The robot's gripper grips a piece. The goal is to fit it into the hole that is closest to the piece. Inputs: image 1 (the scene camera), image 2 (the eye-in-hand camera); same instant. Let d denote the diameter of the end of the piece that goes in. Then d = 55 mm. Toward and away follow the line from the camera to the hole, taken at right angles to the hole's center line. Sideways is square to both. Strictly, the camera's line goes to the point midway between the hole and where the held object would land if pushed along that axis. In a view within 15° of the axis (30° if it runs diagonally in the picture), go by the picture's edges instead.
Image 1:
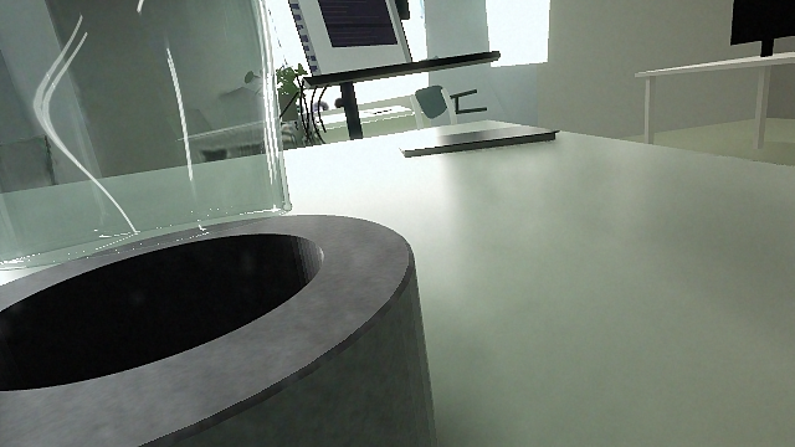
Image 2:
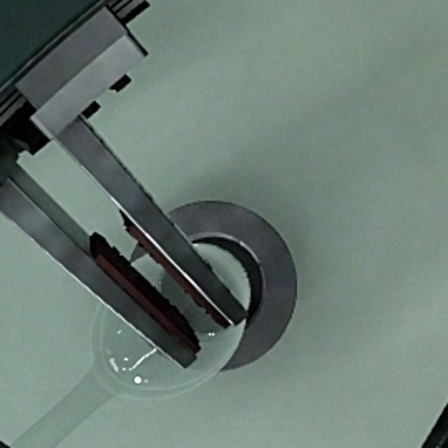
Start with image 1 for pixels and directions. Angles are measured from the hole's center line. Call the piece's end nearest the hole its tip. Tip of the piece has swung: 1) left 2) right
1
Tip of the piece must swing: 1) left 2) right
2
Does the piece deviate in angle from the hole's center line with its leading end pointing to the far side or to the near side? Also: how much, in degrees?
near side, 16 degrees
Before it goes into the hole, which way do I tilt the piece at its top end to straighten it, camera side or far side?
Camera side
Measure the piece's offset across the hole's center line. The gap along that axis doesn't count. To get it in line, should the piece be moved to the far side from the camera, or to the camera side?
To the camera side, 2.9 mm.
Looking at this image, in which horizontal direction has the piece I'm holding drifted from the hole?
To the right.
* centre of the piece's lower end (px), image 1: (161, 239)
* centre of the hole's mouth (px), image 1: (164, 286)
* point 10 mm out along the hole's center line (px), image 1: (148, 234)
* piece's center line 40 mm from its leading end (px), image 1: (111, 28)
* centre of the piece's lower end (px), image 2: (203, 290)
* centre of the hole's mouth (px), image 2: (210, 287)
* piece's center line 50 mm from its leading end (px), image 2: (172, 318)
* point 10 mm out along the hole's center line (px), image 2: (208, 287)
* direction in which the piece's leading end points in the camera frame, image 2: [0.27, -0.18, 0.95]
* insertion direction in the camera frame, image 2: [0.09, 0.02, 1.00]
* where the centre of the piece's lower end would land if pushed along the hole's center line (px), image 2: (204, 290)
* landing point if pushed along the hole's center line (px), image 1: (172, 278)
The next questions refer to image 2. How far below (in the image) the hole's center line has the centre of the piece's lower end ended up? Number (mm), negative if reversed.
1.7
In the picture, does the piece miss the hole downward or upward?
It misses downward in the picture.
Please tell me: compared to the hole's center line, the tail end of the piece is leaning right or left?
left
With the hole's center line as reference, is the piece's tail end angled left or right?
left
